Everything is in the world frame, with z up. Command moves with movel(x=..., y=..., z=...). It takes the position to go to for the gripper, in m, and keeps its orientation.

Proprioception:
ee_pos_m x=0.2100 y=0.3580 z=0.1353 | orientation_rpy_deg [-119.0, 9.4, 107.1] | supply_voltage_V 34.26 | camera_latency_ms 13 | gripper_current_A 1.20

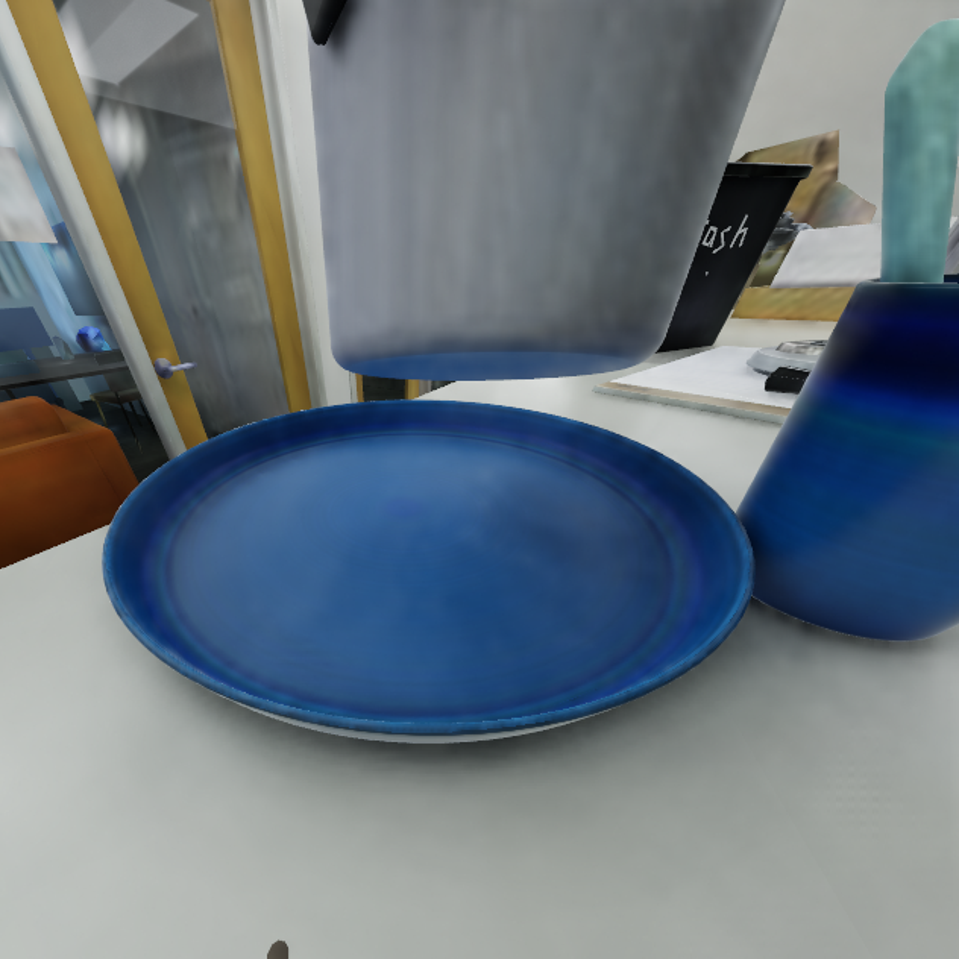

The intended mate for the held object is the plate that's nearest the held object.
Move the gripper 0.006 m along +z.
movel(x=0.2100, y=0.3580, z=0.1413)
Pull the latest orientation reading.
[-119.0, 9.4, 107.1]
